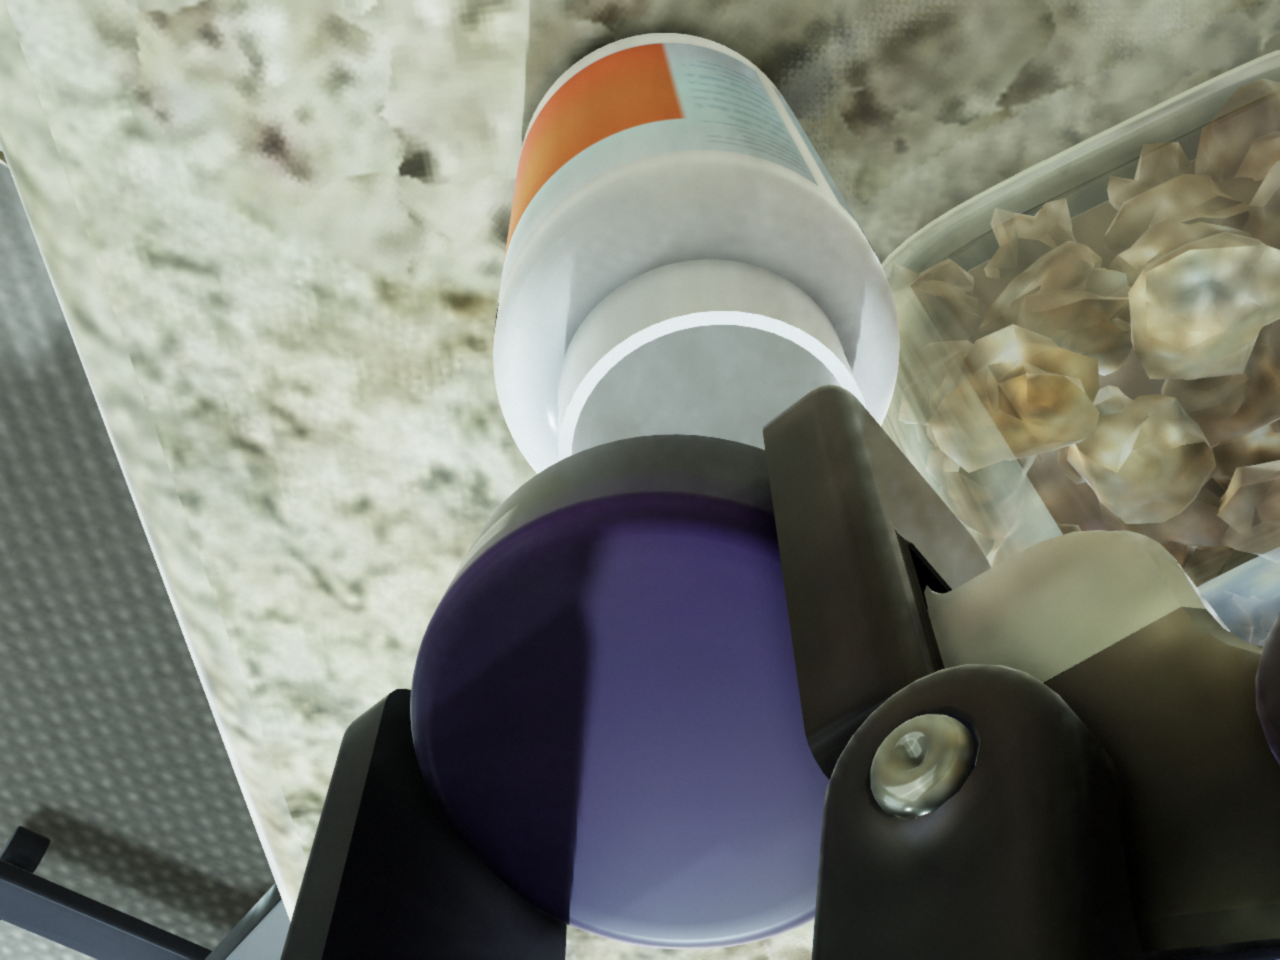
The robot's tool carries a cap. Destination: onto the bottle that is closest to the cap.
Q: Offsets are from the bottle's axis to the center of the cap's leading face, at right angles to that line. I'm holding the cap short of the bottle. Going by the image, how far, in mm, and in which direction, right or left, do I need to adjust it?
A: 6 mm, right

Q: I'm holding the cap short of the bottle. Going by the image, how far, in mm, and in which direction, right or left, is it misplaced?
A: 6 mm, left

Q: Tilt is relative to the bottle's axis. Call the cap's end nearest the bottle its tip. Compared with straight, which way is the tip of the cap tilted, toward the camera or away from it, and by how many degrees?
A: Away from the camera, 9.4°

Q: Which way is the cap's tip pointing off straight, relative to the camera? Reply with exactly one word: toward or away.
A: away

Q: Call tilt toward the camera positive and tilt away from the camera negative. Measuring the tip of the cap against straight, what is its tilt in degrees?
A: -9.4°

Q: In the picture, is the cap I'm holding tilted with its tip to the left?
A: No

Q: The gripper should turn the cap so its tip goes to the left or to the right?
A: So the tip goes to the left.

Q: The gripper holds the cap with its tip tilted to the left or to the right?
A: The tip is tilted to the right.
